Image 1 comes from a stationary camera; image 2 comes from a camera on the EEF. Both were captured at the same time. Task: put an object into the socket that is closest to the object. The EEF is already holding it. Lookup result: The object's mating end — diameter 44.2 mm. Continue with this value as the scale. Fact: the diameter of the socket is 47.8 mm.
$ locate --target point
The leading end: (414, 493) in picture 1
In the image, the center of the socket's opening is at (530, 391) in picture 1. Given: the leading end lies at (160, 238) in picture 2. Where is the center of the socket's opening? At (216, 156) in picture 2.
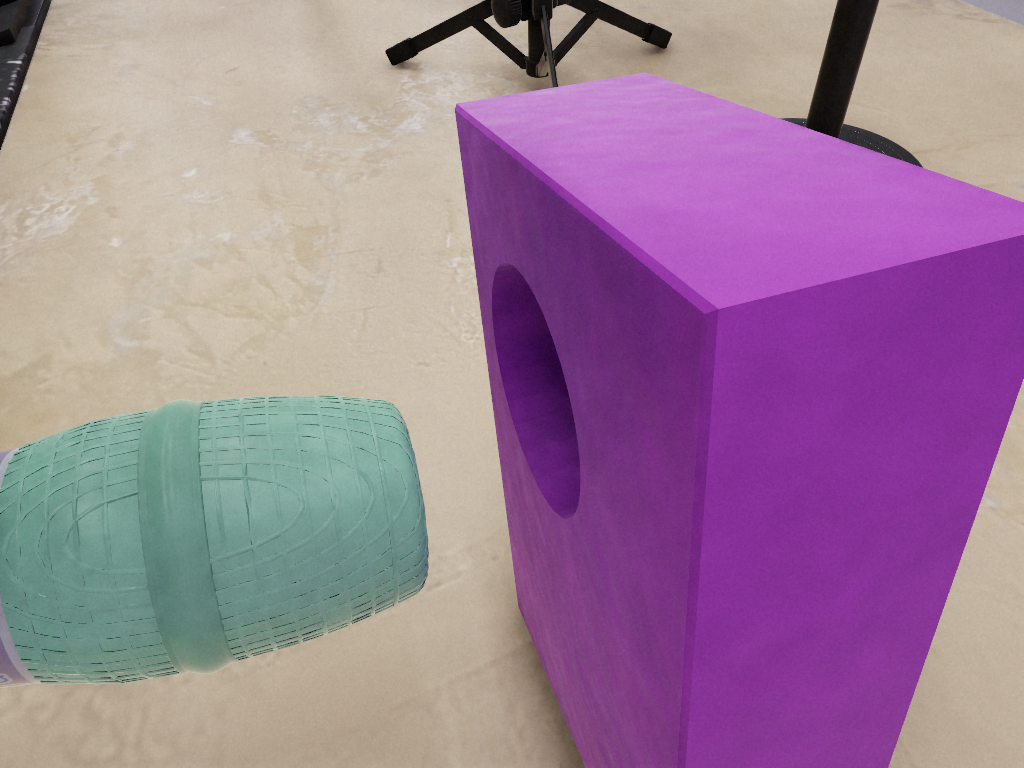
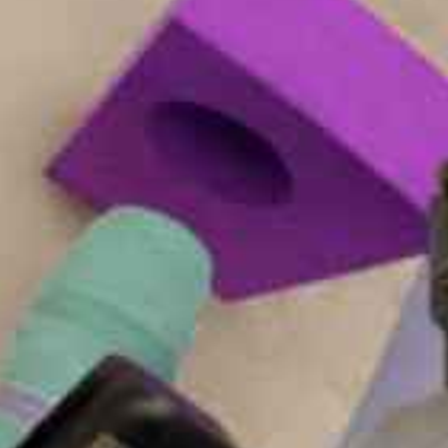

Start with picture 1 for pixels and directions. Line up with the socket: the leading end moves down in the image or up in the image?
Up

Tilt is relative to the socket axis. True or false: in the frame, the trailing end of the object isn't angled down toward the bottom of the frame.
True

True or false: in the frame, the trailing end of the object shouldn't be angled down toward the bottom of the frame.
False

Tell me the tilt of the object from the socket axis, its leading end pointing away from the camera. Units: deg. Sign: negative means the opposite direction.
5

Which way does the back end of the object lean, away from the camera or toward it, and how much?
Toward the camera, 5 degrees.

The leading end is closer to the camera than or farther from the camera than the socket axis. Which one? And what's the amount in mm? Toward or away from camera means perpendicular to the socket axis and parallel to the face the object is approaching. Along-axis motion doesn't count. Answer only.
8 mm farther

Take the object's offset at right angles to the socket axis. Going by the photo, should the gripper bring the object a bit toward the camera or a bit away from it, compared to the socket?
A bit toward the camera, 8 mm.

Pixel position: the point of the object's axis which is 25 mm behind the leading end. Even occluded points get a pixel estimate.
(274, 518)

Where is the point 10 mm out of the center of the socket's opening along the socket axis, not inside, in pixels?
(478, 404)

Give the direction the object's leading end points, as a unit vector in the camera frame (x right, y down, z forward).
[0.95, -0.14, 0.28]

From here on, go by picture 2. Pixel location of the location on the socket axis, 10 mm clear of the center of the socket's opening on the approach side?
(200, 184)

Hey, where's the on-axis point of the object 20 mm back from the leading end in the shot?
(129, 294)

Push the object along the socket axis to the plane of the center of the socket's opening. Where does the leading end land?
(199, 173)

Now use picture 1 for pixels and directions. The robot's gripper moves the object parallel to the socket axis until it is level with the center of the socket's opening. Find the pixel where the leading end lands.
(539, 458)
